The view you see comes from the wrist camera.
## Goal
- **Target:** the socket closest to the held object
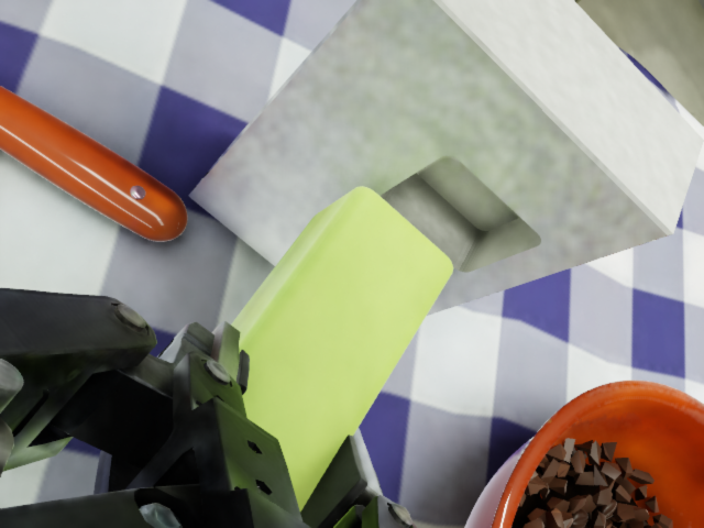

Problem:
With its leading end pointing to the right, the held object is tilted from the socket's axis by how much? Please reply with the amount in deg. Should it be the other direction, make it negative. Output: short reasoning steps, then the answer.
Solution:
Leading end at (384, 236)
50 mm back along its center line: (280, 388)
If it were straight, that would be at (291, 389)
The difference has a component of 11.8 px to the left
At about 4.2 px/mm, that's 11.8 / 4.2 = 2.8 mm
Its rear end leans asin(2.8 / 50) = 3° that way, so its leading end points to the right
So: 3
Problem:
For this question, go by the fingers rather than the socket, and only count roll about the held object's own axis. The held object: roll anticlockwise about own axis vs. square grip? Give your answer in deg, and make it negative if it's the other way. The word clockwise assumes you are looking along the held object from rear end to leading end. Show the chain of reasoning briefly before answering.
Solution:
Across its leading end, its midline runs from (339, 196) to (427, 274)
Square in the fingers, that would run from (340, 196) to (427, 274)
So it's rolled about 1° anticlockwise
So: 1
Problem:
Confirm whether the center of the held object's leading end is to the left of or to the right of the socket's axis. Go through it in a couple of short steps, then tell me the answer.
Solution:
Leading end at (384, 236), socket at (456, 219)
Gap along the axis ≈ 9.5 mm
Pushed straight in, it lands at (399, 211)
Its miss has a component of 53.3 px to the left
Scale that way ≈ 3.71 px/mm
Offset = 53.3 / 3.71 = 14.4 mm
So: Left
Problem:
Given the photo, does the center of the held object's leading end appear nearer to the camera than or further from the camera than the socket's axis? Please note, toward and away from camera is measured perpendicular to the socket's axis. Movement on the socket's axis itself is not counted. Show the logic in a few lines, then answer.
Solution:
Leading end at (384, 236), socket at (456, 219)
Gap along the axis ≈ 9.5 mm
Pushed straight in, it lands at (399, 211)
Its miss has a component of 21.6 px further from the camera
Scale that way ≈ 2.19 px/mm
Offset = 21.6 / 2.19 = 9.9 mm
So: Further
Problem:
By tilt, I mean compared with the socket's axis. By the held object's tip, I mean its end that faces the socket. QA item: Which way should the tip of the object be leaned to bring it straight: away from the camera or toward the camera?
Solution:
The tip should be leaned 5° away from the camera.
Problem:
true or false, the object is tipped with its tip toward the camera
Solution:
true
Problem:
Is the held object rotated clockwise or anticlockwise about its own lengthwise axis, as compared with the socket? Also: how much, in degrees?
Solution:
2° anticlockwise
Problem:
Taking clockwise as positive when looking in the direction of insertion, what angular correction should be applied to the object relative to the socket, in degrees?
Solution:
2°
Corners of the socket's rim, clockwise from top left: (375, 198), (449, 151), (547, 242), (462, 275)
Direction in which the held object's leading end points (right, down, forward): [0.52, -0.75, 0.41]
